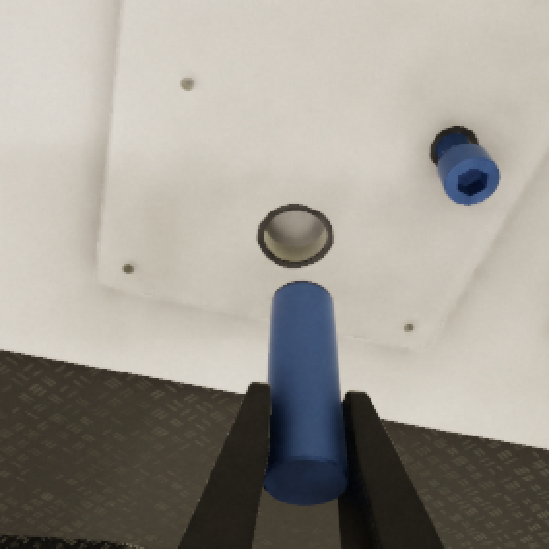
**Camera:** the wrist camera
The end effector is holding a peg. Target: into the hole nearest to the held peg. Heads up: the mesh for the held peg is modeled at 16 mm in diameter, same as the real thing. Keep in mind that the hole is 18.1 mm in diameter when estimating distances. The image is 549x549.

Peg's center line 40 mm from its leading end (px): (304, 442)
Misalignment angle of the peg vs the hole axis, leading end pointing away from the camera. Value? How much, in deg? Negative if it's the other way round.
0
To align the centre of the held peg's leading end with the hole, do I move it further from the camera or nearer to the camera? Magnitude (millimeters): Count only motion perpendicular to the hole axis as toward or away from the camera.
Nearer, 3.7 mm
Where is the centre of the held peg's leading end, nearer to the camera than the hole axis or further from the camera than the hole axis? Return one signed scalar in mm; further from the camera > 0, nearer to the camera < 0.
3.7
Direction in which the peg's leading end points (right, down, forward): [0.01, -0.57, 0.82]
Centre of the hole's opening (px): (295, 237)
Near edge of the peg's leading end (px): (301, 279)
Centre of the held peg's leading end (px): (301, 304)
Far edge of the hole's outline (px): (296, 263)
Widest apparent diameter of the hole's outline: 64 px
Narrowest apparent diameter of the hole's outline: 52 px
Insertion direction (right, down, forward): [0.00, -0.57, 0.82]
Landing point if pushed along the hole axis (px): (300, 248)
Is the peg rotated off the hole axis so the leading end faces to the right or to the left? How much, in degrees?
0°
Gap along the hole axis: 24.3 mm
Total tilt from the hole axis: 0°
